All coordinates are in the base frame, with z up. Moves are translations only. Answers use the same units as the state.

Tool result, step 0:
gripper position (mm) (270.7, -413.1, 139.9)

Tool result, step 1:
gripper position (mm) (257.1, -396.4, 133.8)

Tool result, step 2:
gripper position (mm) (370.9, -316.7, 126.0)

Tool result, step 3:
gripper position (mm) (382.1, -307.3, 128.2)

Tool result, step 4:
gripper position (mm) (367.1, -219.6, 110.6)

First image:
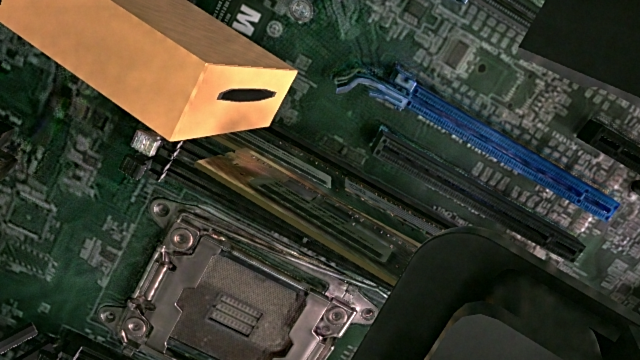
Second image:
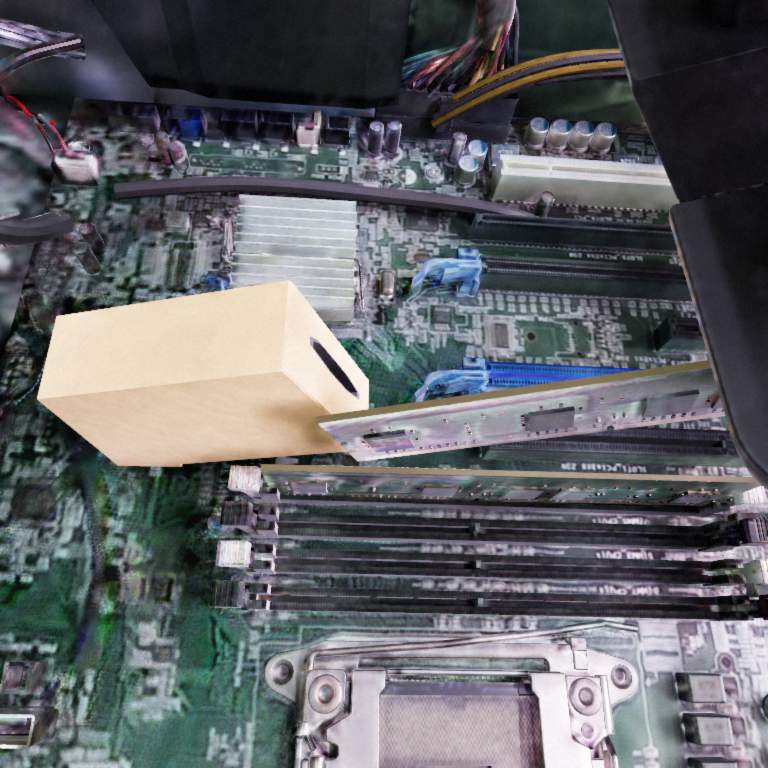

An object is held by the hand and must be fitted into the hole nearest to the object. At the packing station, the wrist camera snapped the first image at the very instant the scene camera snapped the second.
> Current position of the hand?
(367.1, -219.6, 110.6)
